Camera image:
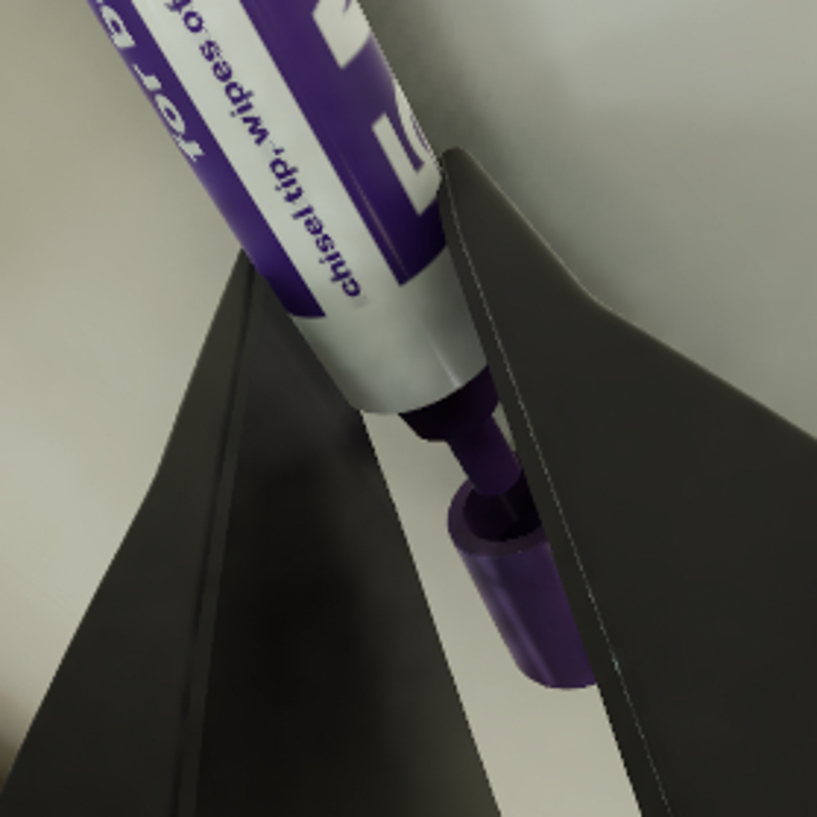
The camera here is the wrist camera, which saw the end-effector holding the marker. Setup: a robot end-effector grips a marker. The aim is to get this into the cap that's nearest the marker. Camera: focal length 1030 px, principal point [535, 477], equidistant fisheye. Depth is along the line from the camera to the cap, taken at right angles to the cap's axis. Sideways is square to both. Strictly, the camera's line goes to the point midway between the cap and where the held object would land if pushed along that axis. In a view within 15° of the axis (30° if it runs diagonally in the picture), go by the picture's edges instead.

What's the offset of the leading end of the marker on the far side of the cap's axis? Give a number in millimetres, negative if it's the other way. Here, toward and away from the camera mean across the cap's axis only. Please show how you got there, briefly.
Leading end at [504, 489], cap at [513, 499]
Gap along the axis ≈ 4.6 mm
Pushed straight in, it lands at [521, 519]
Its miss has a component of 21.4 px closer to the camera
Scale that way ≈ 6.58 px/mm
Offset = 21.4 / 6.58 = 3.3 mm
Answer: -3.3
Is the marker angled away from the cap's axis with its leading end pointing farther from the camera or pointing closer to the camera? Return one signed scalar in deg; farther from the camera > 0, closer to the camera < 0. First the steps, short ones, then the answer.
If it were straight, the marker would be seen about 49° from end-on
It's seen about 47° from end-on
Its rear end leans 49 - 47 = 2° closer to the camera, so its leading end points farther from the camera
Answer: 2
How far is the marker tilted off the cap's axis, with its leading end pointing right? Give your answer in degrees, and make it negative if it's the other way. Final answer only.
1
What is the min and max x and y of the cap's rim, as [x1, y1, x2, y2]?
[463, 459, 564, 541]
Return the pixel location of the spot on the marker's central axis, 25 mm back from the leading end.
[393, 297]
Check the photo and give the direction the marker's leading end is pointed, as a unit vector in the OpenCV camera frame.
[0.35, 0.64, 0.68]
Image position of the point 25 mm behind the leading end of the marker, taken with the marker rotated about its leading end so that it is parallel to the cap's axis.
[395, 291]
